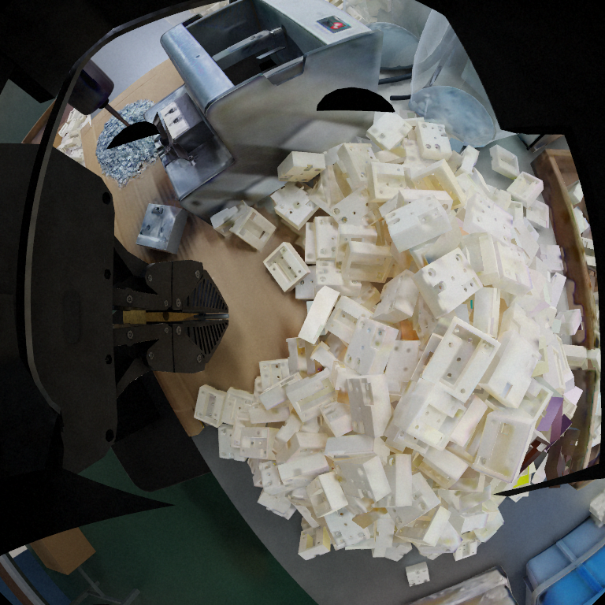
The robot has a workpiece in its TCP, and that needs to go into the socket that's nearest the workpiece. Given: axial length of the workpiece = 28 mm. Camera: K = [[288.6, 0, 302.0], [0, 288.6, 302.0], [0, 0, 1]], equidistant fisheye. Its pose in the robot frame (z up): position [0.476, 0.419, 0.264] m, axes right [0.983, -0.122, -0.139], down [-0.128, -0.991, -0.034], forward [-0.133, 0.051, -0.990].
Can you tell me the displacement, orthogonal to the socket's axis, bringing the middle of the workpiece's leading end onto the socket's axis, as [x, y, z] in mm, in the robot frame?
[0.0, 4.0, -1.6]
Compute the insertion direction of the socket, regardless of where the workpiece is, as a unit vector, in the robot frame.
[-1.00, 0.00, 0.00]
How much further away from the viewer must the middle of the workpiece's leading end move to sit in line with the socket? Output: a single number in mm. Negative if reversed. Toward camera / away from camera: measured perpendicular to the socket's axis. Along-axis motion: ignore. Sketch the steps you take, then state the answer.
Leading end at x=194, y=316, socket at x=166, y=315
Gap along the axis ≈ 27.3 mm
Pushed straight in, it lands at x=165, y=320
Its miss has a component of 1.3 px toward the viewer
Scale that way ≈ 0.7 px/mm
Offset = 1.3 / 0.7 = 1.9 mm
=> 1.9
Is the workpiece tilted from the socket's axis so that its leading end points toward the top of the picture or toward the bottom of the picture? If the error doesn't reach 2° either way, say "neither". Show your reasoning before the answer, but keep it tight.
Leading end at x=194, y=316
20 mm back along its center line: x=218, y=316
If it were straight, that would be at x=218, y=313
The difference has a component of 3.0 px toward the bottom of the picture
At about 1.38 px/mm, that's 3.0 / 1.38 = 2.2 mm
Its tail end leans asin(2.2 / 20) = 6° that way, so its leading end points toward the top of the picture
=> up
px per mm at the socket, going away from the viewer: 0.7
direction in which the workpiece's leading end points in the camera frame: [-0.99, 0.02, 0.13]
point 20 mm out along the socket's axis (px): x=186, y=312
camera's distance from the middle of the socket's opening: 23.7 cm
